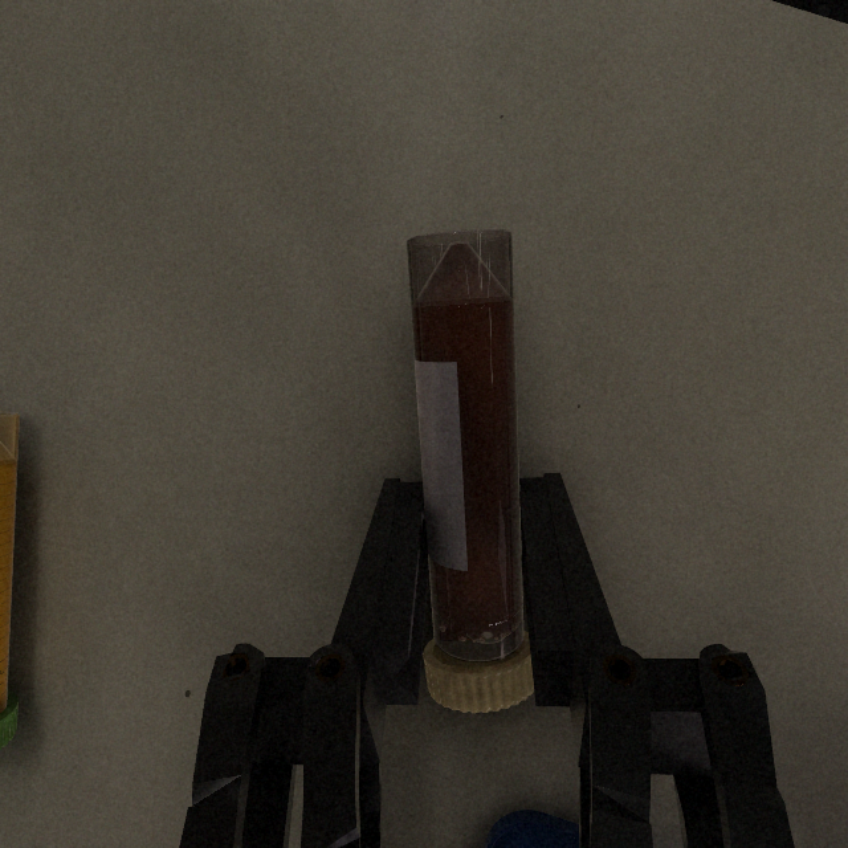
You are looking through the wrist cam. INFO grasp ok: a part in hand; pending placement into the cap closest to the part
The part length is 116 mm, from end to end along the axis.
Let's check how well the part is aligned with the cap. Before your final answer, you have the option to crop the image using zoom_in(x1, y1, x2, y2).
zoom_in(260, 300, 670, 710)
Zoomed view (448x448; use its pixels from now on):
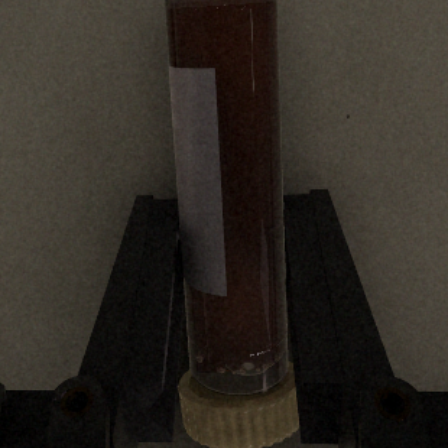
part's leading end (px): (238, 364)
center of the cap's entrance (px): (238, 378)
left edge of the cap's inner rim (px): (188, 383)
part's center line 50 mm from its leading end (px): (230, 195)
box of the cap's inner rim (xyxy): [188, 357, 288, 402]
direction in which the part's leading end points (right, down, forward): [0.07, 0.97, 0.23]
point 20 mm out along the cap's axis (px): (229, 307)
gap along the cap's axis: 3.8 mm
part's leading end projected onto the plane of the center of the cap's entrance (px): (240, 377)
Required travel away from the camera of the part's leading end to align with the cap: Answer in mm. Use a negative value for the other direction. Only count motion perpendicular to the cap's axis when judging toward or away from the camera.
0.0
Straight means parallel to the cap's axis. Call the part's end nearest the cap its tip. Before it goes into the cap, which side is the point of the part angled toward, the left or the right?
It's angled toward the left.
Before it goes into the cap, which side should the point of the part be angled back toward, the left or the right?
It should be angled back toward the right.
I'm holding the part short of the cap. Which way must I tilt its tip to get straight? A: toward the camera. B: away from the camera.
A
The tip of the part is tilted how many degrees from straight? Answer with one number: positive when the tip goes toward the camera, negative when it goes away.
-12°
